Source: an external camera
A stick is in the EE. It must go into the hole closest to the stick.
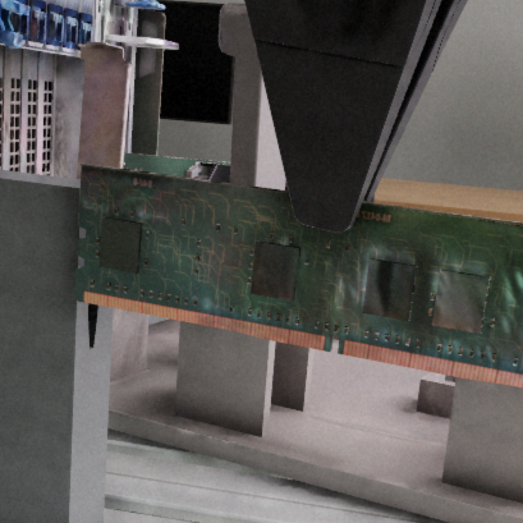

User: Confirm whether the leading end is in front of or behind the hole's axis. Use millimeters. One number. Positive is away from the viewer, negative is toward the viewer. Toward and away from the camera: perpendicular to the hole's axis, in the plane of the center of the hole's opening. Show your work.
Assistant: Leading end at (78, 232), hole at (94, 283)
Gap along the axis ≈ 3.5 mm
Pushed straight in, it lands at (65, 230)
Its miss has a component of 36.5 px toward the viewer
Scale that way ≈ 2.32 px/mm
Offset = 36.5 / 2.32 = 15.7 mm
=> -15.7
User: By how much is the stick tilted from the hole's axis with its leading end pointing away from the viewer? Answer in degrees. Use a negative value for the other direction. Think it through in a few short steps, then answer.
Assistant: If it were straight, the stick would be seen about 58° from end-on
It's seen about 60° from end-on
Its rear end leans 60 - 58 = 2° away from the viewer, so its leading end points toward the viewer
=> -2
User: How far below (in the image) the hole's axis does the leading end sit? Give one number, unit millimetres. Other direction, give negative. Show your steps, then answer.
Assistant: Leading end at (78, 232), hole at (94, 283)
Gap along the axis ≈ 3.5 mm
Pushed straight in, it lands at (65, 230)
Its miss has a component of 47.8 px toward the top of the picture
Scale that way ≈ 4.32 px/mm
Offset = 47.8 / 4.32 = 11.1 mm
=> -11.1
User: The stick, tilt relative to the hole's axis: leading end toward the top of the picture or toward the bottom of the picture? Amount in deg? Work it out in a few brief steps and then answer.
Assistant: Leading end at (78, 232)
50 mm back along its center line: (291, 268)
If it were straight, that would be at (289, 264)
The difference has a component of 3.2 px toward the bottom of the picture
At about 4.91 px/mm, that's 3.2 / 4.91 = 0.7 mm
Its rear end leans asin(0.7 / 50) = 1° that way, so its leading end points toward the top of the picture
=> up, 1°
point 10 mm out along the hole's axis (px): (130, 290)
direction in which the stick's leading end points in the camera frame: [-0.93, -0.17, 0.32]
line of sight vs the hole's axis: 59°
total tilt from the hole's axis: 3°
